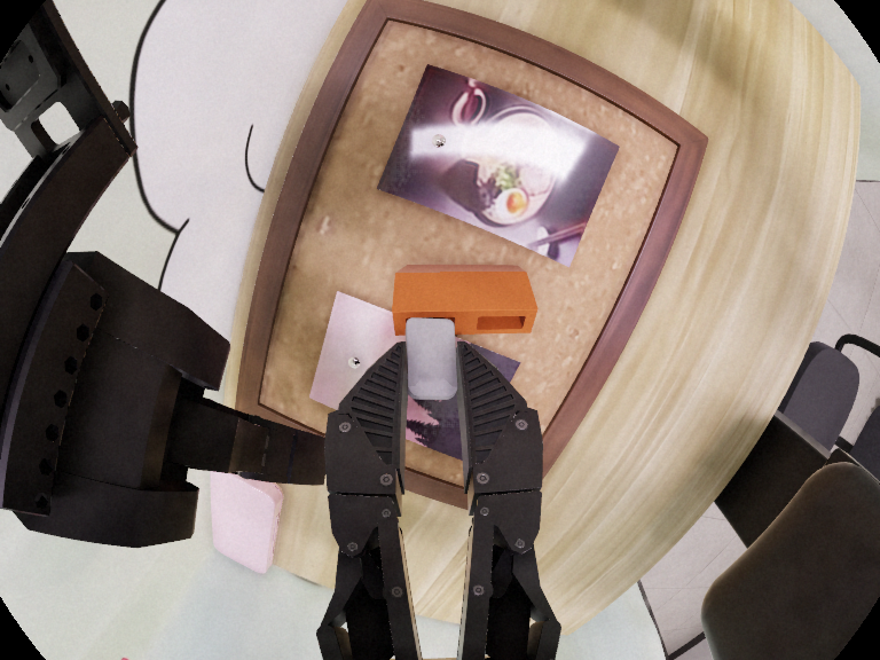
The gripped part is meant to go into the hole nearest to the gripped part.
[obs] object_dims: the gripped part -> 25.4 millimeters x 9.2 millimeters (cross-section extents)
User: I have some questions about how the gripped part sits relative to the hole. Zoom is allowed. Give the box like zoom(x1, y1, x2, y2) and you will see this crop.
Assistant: zoom(340, 270, 510, 440)
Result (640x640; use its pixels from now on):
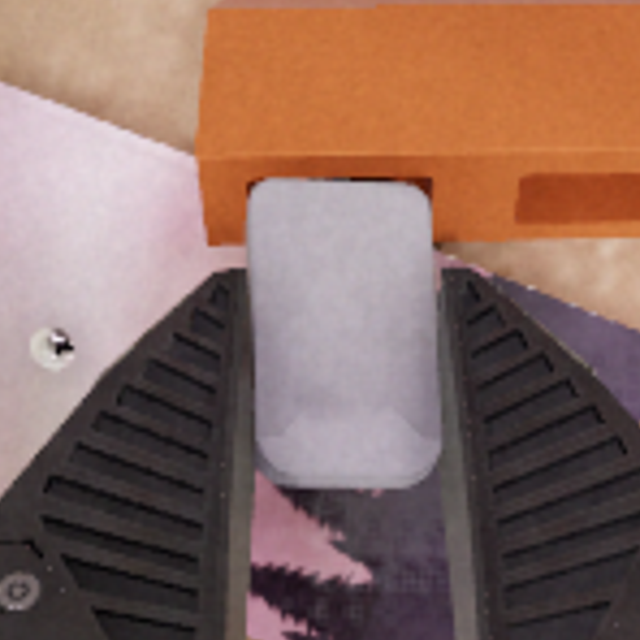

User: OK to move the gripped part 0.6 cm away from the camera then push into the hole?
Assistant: No. Swing the gripped part's rear end 8° towards the camera, pivoting on its leading end. Turn it 8° counterclockwise, as seen from its rear end. Then make that move, and guide it straight in.

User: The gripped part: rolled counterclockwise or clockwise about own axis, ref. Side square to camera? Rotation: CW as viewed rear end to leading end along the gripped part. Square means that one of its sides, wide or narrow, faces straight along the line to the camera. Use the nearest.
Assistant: clockwise

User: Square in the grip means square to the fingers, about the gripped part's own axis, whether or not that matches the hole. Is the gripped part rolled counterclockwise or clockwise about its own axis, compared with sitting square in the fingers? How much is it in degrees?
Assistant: clockwise, 8°

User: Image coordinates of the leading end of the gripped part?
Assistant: (336, 196)

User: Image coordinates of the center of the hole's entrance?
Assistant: (340, 203)

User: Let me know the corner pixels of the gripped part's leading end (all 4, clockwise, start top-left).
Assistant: (254, 174), (424, 180), (412, 217), (250, 211)

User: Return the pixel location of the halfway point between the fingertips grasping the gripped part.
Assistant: (345, 347)

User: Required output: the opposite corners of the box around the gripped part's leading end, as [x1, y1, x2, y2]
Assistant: [250, 174, 424, 217]

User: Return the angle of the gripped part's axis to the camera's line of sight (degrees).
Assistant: 56°

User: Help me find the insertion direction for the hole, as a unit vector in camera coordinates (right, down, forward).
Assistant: [-0.03, -0.76, 0.65]

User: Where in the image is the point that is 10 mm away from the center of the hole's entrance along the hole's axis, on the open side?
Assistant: (341, 255)

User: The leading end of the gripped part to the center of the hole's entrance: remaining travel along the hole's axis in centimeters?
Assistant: 0.4 cm

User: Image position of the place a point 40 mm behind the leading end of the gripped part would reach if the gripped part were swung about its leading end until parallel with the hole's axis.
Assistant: (340, 438)

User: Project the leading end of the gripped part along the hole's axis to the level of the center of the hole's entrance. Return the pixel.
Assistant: (335, 175)
